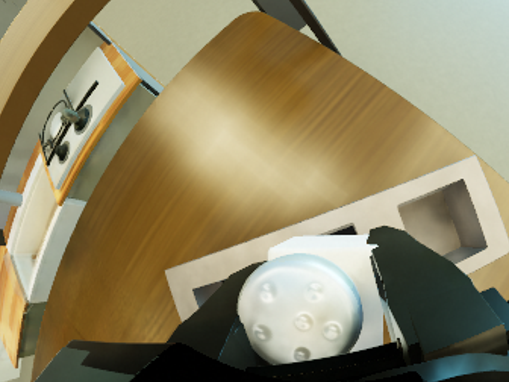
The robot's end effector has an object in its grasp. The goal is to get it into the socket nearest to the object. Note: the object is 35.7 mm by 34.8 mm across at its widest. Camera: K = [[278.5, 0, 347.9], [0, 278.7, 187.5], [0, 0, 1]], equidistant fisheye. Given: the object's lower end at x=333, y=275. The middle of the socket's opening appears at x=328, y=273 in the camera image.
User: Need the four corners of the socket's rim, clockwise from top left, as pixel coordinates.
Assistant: x=277, y=249, x=353, y=221, x=381, y=296, x=305, y=322
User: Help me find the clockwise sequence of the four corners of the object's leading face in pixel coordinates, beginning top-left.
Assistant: x=291, y=236, x=373, y=234, x=375, y=312, x=294, y=313
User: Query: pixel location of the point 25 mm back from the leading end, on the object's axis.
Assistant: x=329, y=286
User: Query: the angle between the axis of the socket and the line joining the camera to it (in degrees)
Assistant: 8.9
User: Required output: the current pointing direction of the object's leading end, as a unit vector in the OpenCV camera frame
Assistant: [0.00, 0.16, 0.99]
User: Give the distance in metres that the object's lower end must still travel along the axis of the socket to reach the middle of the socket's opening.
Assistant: Can't tell exactly from nearly end-on: roughly 0.0000 to 0.0070 m. A side view would settle it.
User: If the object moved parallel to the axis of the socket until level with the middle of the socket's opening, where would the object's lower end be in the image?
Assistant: x=333, y=275
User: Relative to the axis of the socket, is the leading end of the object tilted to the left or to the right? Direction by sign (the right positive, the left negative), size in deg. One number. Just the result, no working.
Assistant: -0.9
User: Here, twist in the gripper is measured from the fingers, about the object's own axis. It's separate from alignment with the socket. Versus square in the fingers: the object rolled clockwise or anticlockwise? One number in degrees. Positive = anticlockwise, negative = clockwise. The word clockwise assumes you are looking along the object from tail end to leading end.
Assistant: -13.3
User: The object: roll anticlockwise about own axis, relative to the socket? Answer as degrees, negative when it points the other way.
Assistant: -18.9
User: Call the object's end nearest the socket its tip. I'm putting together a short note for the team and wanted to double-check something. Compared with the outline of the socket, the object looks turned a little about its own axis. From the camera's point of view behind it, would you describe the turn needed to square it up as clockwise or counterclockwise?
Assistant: Counterclockwise
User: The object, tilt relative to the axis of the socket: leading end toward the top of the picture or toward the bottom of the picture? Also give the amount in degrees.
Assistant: 0.9° up
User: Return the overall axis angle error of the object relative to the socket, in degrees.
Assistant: 1.3
